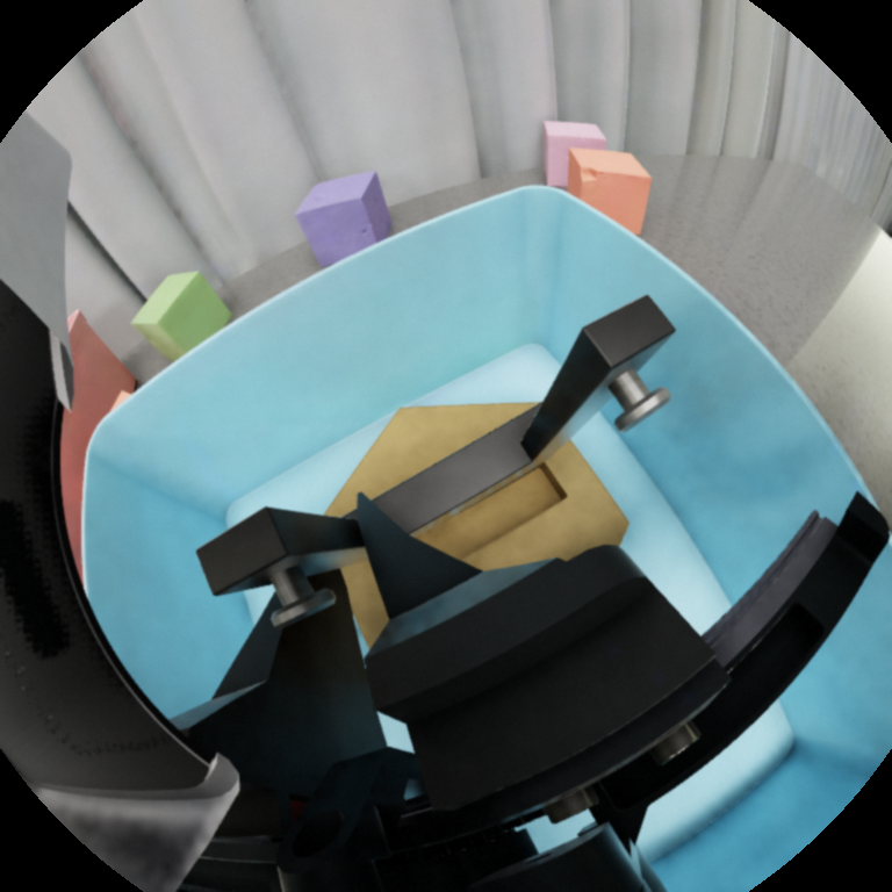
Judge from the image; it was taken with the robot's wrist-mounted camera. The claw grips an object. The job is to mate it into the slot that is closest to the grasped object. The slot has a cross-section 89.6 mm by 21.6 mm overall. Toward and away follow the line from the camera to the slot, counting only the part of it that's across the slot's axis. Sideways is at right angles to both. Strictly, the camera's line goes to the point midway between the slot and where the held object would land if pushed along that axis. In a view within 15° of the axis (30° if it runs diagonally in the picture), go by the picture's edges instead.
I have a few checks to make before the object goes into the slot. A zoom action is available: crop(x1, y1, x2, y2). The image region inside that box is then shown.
crop(180, 260, 730, 810)
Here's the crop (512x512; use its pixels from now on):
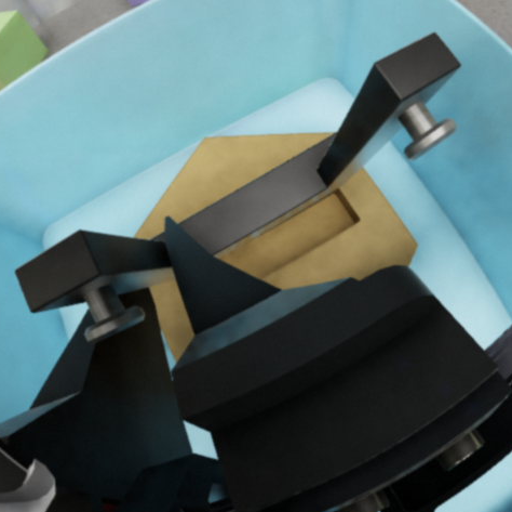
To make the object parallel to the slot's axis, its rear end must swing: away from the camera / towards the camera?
away
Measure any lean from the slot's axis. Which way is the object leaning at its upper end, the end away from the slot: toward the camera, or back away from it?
Toward the camera
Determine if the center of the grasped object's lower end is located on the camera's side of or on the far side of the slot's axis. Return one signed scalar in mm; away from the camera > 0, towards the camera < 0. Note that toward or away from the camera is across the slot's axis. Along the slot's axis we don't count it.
13.1
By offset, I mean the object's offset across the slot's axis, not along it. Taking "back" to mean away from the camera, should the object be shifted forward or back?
forward
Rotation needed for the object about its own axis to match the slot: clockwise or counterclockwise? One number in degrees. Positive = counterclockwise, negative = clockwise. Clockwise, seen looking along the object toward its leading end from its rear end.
-1
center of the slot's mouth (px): [266, 249]
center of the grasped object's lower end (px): [255, 216]
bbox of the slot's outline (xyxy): [173, 184, 361, 314]
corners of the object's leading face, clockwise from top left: [166, 247], [325, 155], [344, 184], [183, 278]
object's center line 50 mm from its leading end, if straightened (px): [234, 166]
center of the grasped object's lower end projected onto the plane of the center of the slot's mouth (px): [258, 223]
